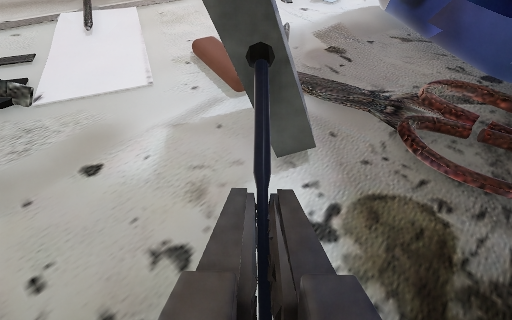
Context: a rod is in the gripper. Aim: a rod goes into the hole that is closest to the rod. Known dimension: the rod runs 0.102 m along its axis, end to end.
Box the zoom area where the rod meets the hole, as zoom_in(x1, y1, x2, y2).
zoom_in(210, 20, 310, 120)
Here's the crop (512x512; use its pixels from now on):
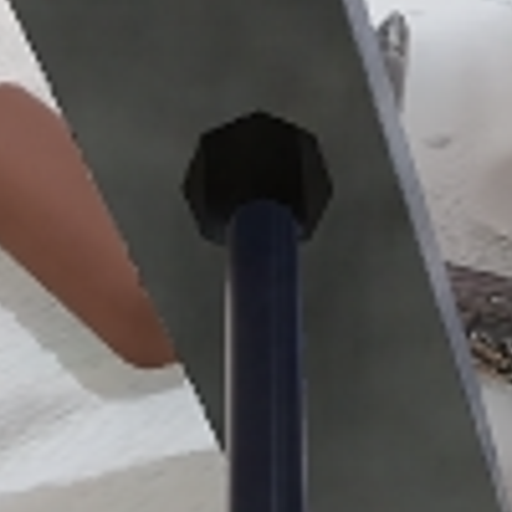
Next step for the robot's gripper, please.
Swing the rod's rear end 13° to the near side, pivoting on its leading end. Then push it straight in.
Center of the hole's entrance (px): [257, 188]
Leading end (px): [263, 227]
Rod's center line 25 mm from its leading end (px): [267, 490]
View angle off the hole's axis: 24°
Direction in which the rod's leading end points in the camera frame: [0.00, -0.85, 0.52]
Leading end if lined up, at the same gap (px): [258, 221]
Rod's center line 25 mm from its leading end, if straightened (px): [272, 419]
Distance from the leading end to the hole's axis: 1 mm
